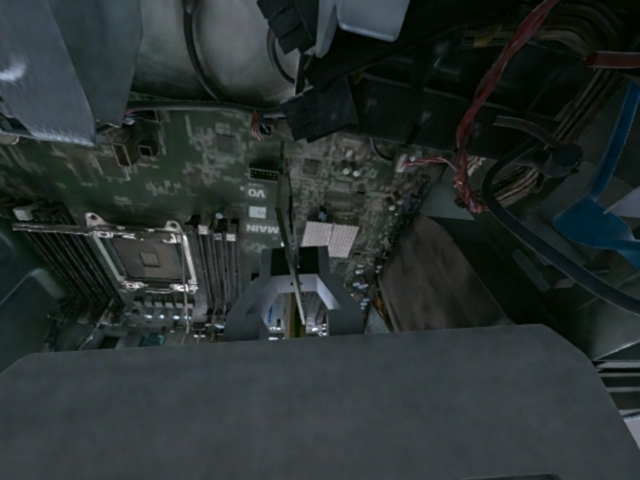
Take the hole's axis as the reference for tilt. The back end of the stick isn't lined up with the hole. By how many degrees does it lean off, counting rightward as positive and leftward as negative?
-8°
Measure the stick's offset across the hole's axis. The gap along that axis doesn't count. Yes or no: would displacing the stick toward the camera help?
No
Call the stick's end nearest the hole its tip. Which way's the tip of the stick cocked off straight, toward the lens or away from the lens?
Away
